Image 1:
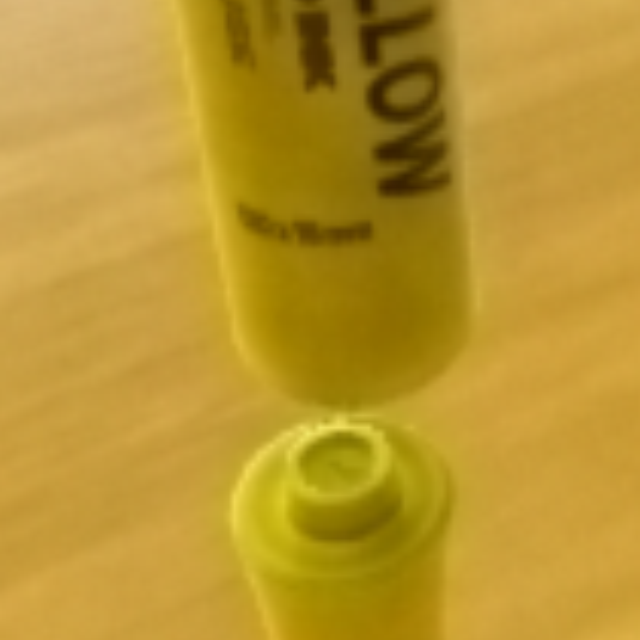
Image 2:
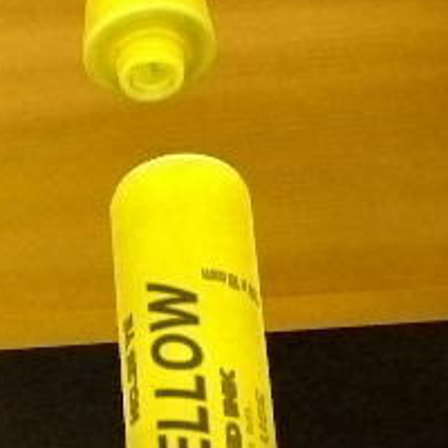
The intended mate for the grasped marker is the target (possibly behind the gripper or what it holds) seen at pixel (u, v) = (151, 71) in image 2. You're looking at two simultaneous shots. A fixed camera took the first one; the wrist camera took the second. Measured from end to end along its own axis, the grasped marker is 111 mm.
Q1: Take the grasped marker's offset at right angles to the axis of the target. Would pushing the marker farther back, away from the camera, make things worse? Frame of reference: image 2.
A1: Yes
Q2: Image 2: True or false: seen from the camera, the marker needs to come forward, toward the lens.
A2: True
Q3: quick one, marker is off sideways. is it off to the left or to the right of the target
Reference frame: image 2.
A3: to the right
